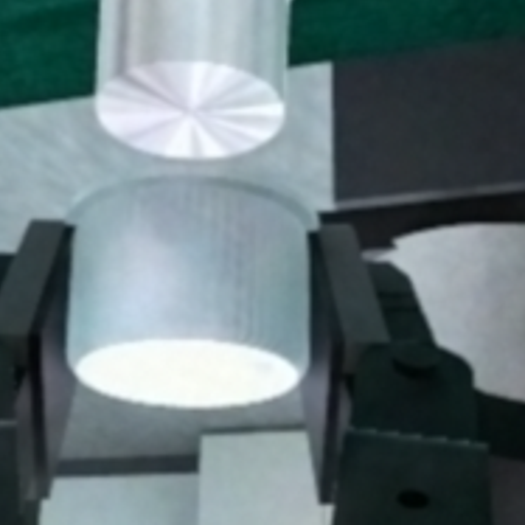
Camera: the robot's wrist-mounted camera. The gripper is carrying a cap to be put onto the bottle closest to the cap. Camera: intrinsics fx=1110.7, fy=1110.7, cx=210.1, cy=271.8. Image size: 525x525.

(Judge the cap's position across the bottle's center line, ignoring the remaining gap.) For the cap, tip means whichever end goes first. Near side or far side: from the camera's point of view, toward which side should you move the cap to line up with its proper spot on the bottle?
Near side
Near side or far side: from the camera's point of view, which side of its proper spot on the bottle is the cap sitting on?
Far side
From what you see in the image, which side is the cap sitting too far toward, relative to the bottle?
The right
